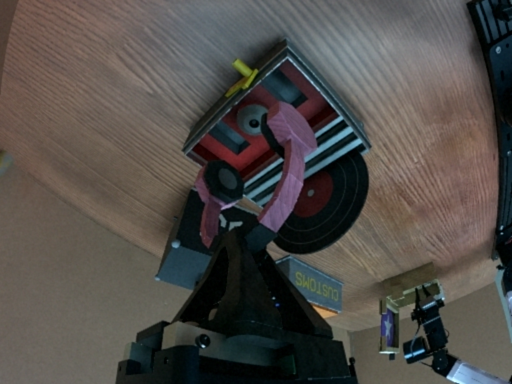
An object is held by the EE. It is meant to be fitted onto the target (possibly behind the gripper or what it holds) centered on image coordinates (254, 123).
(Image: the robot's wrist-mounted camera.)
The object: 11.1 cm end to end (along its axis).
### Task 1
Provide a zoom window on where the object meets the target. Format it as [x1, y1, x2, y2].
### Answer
[150, 60, 320, 230]
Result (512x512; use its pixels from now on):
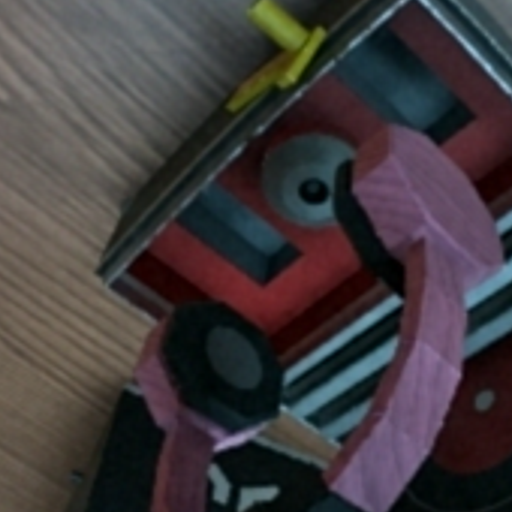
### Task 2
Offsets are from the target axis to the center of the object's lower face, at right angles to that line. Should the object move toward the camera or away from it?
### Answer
toward
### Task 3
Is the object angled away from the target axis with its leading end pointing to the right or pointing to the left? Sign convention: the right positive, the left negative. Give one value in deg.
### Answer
0
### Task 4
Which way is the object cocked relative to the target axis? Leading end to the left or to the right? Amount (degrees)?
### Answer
0 deg
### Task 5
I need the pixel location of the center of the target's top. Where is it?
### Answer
(313, 192)
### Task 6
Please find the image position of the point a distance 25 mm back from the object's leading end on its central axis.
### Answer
(303, 310)
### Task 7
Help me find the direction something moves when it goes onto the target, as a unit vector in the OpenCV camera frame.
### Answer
[0.07, -0.73, 0.69]
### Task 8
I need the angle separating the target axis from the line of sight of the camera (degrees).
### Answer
31
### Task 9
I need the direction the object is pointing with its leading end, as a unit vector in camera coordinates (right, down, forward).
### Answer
[0.08, -0.73, 0.68]
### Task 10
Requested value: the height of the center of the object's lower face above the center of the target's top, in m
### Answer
0.032
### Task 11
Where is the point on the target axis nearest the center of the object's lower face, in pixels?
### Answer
(306, 246)
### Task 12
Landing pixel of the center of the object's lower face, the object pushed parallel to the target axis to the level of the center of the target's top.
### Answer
(318, 203)
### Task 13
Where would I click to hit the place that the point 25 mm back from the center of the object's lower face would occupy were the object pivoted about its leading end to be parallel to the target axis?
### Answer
(304, 309)
